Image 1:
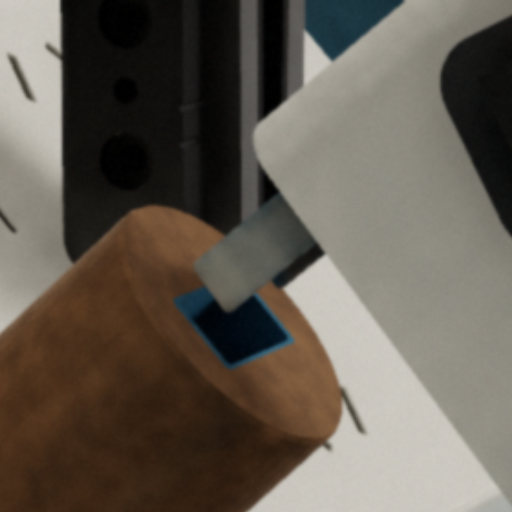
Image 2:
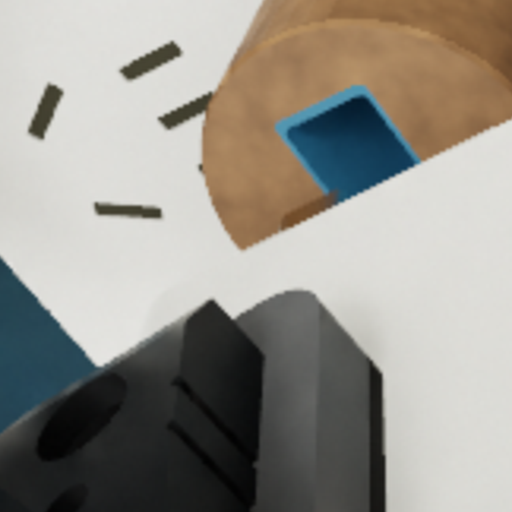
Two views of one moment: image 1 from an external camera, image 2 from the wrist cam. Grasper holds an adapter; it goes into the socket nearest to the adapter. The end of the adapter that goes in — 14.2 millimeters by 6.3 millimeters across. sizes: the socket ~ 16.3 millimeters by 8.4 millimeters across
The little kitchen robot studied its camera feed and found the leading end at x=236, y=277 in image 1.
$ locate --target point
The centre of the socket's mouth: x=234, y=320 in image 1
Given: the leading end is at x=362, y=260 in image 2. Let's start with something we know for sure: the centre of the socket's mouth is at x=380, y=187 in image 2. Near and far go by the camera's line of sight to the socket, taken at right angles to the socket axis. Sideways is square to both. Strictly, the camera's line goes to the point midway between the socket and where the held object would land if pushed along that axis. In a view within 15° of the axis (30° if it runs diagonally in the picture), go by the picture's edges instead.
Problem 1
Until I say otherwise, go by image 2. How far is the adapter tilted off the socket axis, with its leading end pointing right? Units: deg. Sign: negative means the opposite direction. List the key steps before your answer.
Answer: Leading end at x=362, y=260
10 mm back along its center line: x=341, y=338
If it were straight, that would be at x=332, y=336
The difference has a component of 9.8 px right
At about 12.76 px/mm, that's 9.8 / 12.76 = 0.8 mm
Its rear end leans asin(0.8 / 10) = 5° that way, so its leading end points left
Answer: -5
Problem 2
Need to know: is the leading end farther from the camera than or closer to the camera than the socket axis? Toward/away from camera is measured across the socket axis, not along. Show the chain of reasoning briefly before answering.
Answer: Image 2: leading end at x=362, y=260, socket at x=380, y=187
Image 1: leading end at x=236, y=277, socket at x=234, y=320
Let g be the gap along the axis, d the offset away from image 2's camera, and s the offset to the right in image 2
s ≈ 0.9 mm
In image 2 it looks 6.0 mm out along the axis: 0.62 g + 0.78 d = 6.0
In image 1 it looks 3.1 mm out along the axis: 0.92 g - 0.19 d - 0.35 s = 3.1
Solving: g = 4.6 mm, d = 4.1 mm
Answer: Farther
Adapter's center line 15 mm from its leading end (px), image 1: x=340, y=192
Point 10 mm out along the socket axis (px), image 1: x=301, y=259
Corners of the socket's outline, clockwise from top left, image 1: x=177, y=301, x=239, y=277, x=290, y=339, x=229, y=365
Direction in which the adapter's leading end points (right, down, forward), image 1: [-0.68, 0.56, 0.47]
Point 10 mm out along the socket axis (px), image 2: x=350, y=261
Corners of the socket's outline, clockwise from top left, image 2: x=282, y=131, x=364, y=92, x=475, y=243, x=394, y=276
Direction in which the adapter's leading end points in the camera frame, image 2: [0.14, -0.68, 0.72]
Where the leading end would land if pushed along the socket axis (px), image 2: x=375, y=227
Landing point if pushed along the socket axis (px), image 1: x=206, y=305
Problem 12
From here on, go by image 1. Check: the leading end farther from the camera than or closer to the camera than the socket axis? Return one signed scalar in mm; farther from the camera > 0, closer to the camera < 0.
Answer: -2.7
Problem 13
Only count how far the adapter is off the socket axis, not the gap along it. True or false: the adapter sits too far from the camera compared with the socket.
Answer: False
